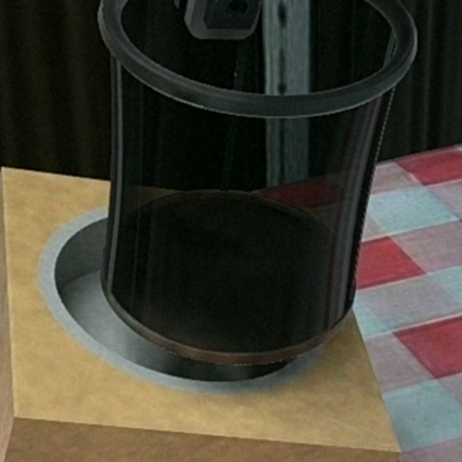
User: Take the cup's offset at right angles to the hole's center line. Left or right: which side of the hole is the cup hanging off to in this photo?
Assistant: right
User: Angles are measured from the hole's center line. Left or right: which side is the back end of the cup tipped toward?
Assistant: Left
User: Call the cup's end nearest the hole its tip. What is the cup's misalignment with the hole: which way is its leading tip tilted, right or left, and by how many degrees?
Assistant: Right, 9 degrees
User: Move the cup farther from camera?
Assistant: Yes
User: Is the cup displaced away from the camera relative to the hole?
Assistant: No
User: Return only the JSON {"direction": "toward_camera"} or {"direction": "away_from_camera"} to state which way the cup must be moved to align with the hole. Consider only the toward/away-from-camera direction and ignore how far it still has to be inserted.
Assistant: {"direction": "away_from_camera"}
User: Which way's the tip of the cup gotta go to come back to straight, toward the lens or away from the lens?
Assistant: Toward
